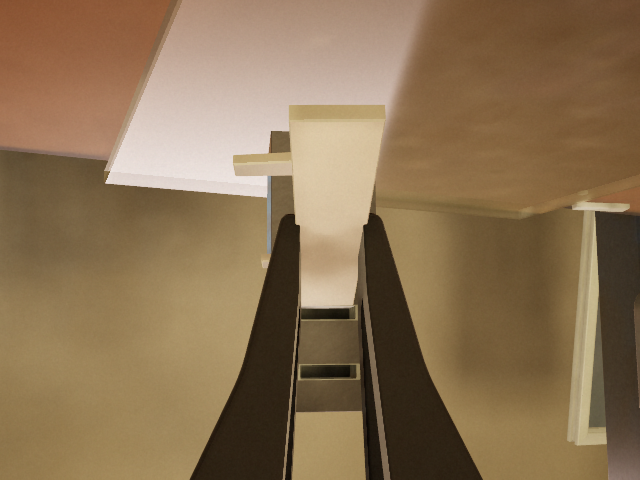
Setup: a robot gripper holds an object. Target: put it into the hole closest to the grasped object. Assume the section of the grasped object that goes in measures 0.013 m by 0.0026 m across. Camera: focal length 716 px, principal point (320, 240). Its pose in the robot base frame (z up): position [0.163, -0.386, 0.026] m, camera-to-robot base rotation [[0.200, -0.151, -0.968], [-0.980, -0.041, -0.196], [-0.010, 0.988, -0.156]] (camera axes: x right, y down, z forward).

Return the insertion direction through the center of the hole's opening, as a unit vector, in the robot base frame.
[-1.00, -0.10, 0.00]

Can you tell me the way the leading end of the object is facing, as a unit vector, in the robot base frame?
[-0.95, -0.20, 0.23]

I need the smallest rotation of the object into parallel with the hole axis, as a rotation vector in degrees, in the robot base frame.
[1, -13, -6]

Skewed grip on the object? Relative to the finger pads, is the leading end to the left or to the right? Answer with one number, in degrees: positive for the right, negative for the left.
1

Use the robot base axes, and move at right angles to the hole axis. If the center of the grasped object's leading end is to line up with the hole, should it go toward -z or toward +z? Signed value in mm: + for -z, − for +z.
-3

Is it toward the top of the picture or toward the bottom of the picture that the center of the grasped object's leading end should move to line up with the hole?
down

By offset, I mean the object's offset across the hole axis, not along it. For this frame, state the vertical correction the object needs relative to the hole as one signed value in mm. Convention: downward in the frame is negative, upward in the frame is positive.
-3 mm

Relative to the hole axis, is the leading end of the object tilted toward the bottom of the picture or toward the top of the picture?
down

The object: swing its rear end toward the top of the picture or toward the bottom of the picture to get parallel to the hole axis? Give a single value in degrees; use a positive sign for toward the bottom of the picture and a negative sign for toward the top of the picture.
13
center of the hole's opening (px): (327, 312)
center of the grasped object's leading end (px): (326, 300)
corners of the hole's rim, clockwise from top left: (299, 305), (355, 305), (355, 319), (300, 319)
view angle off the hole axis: 7°
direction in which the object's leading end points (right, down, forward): [0.00, 0.38, 0.93]

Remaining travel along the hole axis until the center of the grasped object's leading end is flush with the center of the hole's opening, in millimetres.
Hard to tell when looking along the axis: about 0 to 10 mm. A look from the side would settle it.
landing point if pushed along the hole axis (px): (326, 301)
